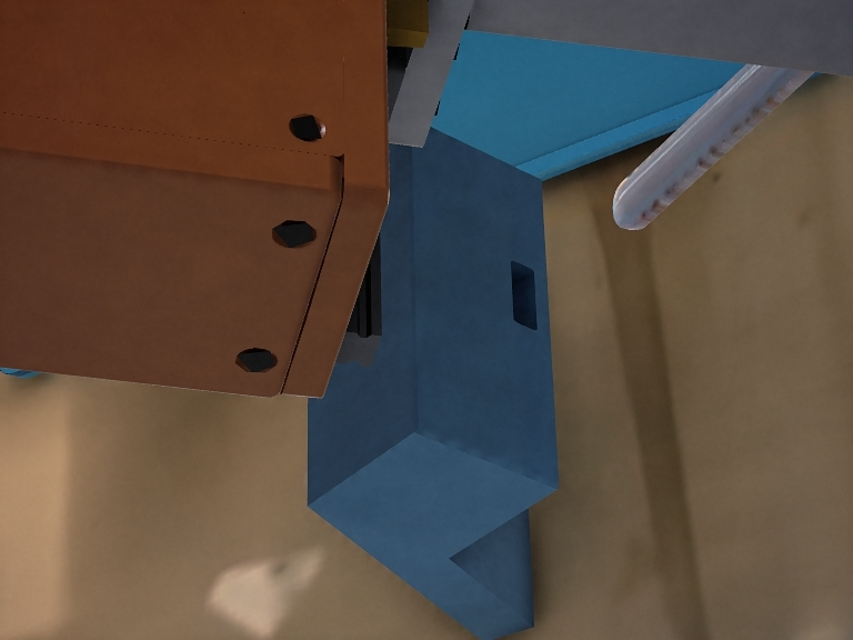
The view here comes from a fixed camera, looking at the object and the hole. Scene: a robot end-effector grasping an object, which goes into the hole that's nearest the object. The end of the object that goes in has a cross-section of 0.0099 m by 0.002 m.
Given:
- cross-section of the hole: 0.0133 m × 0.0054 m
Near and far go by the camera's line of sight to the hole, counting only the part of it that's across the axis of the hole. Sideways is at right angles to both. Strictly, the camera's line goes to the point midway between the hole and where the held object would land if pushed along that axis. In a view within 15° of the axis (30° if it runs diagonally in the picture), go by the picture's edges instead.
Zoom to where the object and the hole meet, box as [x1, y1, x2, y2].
[460, 30, 800, 370]
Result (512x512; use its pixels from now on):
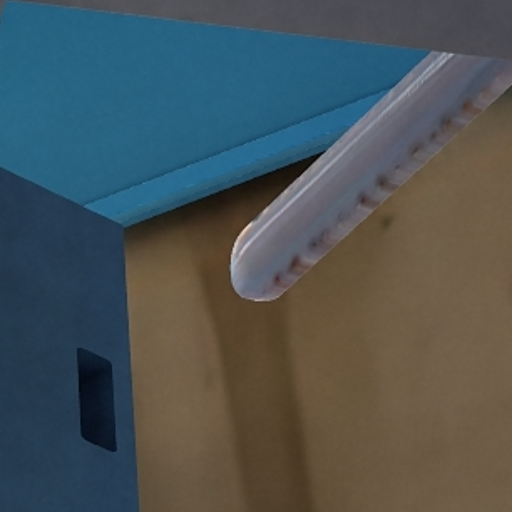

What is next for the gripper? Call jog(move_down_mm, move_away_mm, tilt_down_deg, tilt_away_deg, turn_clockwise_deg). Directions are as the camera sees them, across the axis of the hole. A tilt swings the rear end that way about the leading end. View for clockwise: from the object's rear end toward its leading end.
jog(1.5, 0.0, 6, 2, 8)

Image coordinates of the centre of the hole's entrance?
x=96, y=399

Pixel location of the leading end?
x=236, y=282

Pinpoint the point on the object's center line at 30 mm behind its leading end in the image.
x=400, y=130

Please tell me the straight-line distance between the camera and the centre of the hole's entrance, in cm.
46.0 cm

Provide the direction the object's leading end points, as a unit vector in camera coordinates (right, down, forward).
[-0.54, 0.52, 0.66]

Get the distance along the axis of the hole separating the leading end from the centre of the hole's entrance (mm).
26 mm

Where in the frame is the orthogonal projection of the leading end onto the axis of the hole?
x=244, y=293

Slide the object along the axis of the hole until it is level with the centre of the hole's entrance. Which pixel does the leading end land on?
x=88, y=388
